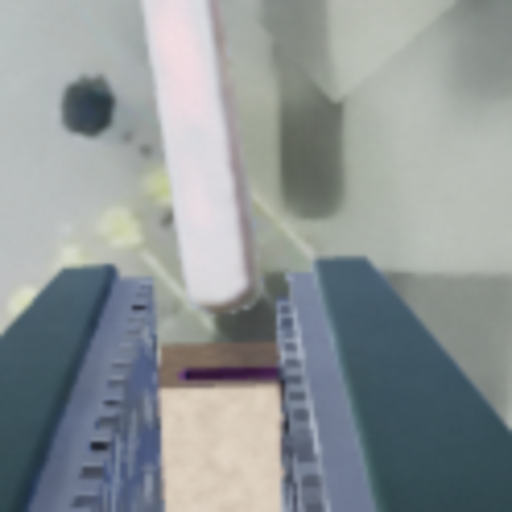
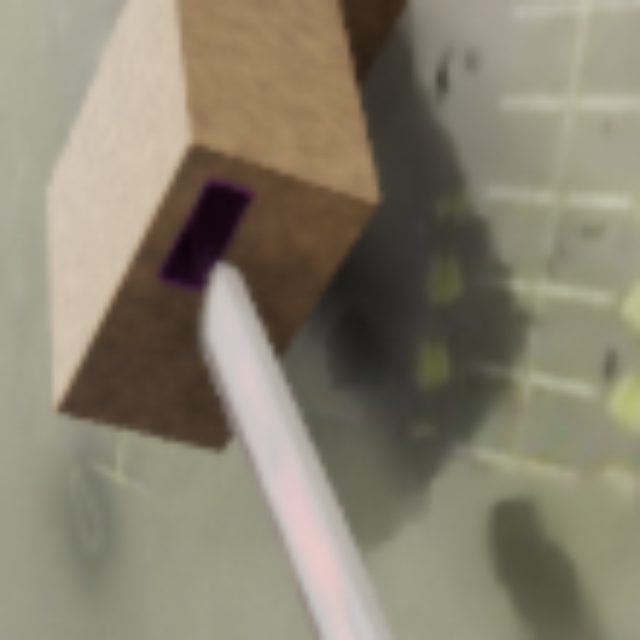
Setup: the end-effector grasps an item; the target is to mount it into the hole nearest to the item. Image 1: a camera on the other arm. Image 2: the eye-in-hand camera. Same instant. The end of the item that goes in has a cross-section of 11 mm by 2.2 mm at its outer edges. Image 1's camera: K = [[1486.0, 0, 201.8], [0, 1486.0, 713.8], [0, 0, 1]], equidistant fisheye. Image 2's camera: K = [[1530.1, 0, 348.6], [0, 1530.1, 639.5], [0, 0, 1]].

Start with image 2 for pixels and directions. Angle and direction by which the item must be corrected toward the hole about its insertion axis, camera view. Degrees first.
12° clockwise
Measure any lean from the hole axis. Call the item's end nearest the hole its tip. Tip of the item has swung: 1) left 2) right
1
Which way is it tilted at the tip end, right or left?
left
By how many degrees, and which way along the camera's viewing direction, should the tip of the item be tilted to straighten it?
2° toward the camera
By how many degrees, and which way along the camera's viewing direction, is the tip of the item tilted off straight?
2° away from the camera
